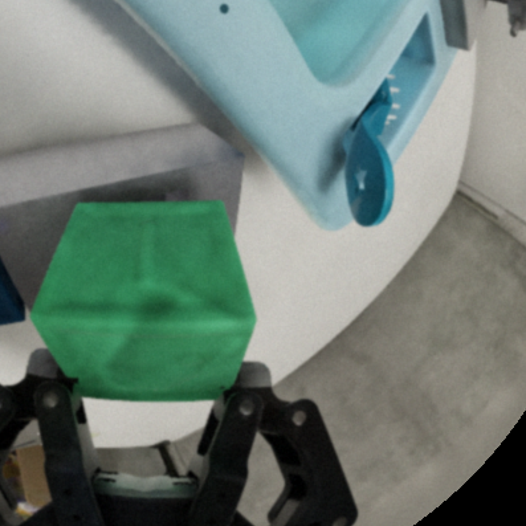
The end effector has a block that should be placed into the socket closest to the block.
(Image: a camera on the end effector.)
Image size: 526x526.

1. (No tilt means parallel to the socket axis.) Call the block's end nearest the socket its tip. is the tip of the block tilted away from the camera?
yes
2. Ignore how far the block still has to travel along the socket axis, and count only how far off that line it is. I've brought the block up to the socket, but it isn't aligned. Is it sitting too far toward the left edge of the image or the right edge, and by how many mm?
The right edge, 5.1 mm
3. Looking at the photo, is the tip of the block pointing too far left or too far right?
It's pointing too far right.
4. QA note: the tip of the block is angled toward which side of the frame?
Right
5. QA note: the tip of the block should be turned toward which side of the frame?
Left
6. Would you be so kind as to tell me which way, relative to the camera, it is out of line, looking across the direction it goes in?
Toward the camera
